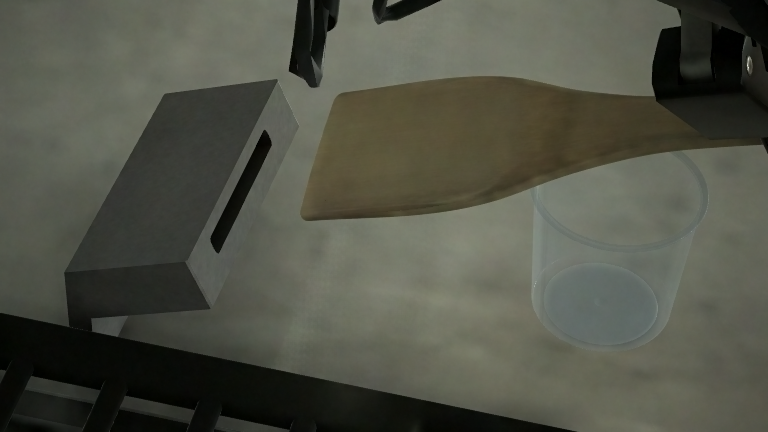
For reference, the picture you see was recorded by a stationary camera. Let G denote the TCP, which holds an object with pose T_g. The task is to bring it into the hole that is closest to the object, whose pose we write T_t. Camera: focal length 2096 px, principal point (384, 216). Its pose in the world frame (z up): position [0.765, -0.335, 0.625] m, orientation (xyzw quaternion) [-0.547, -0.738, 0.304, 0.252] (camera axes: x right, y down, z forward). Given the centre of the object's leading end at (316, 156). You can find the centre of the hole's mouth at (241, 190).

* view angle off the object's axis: 63 degrees
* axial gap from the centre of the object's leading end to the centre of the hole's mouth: 39.4 mm
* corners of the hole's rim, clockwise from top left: (264, 127), (272, 143), (217, 256), (209, 239)
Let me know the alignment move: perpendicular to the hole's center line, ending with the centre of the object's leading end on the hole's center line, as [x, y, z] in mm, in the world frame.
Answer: [-4.4, 6.0, -14.0]
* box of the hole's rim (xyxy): [209, 127, 272, 256]
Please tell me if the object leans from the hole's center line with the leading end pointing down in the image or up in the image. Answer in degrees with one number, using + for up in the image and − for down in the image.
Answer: 1
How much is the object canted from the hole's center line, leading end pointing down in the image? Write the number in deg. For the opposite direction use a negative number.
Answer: -1
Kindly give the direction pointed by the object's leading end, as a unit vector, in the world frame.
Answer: [-0.01, -0.93, -0.38]
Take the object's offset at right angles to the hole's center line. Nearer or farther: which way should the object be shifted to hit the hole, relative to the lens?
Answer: Farther
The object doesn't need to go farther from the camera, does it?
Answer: Yes, it does.
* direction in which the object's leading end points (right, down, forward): [-0.90, 0.07, 0.43]
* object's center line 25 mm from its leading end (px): (377, 150)
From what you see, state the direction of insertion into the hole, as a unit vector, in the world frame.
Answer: [0.00, -0.92, -0.39]
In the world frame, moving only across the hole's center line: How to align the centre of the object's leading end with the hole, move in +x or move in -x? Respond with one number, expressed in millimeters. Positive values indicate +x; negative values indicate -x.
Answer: -4.4
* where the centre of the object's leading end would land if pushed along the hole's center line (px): (222, 166)
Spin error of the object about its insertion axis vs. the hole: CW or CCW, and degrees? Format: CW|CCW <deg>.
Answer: CCW 11
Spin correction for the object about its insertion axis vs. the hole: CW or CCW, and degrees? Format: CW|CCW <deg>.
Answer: CW 11
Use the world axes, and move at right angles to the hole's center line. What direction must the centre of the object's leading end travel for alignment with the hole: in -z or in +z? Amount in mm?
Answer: 14.0 mm -z
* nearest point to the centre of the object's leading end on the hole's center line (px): (334, 180)
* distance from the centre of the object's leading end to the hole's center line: 15.9 mm
